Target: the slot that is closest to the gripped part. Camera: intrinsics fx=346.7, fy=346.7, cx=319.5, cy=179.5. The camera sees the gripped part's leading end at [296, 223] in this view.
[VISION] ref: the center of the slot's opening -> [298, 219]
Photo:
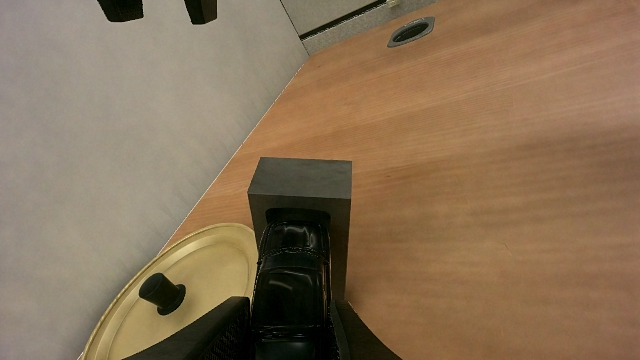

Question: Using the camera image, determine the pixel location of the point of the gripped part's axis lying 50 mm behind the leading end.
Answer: [289, 344]
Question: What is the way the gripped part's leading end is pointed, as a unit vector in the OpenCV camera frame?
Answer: [0.00, -0.70, 0.71]
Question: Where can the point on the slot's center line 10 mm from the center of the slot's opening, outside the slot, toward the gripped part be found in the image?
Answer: [294, 236]
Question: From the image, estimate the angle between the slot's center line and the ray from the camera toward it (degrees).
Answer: 45°
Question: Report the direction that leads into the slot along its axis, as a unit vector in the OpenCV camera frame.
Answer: [0.08, -0.62, 0.78]
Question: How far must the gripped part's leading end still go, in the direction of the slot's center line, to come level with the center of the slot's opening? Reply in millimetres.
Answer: 3 mm
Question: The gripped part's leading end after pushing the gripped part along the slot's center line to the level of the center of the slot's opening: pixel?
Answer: [297, 218]
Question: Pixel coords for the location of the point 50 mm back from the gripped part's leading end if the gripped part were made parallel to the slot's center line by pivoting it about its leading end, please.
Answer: [275, 336]
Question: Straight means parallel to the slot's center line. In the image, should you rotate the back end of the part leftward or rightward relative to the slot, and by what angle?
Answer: Leftward, 6°
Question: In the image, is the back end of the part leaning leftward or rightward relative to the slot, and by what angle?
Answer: Rightward, 6°
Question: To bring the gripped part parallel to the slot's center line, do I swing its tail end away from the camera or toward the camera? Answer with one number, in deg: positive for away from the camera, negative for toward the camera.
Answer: -5
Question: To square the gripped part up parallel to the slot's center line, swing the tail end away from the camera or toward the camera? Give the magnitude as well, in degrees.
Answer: Toward, 5°
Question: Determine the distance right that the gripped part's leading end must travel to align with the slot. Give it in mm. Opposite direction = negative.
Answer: 0
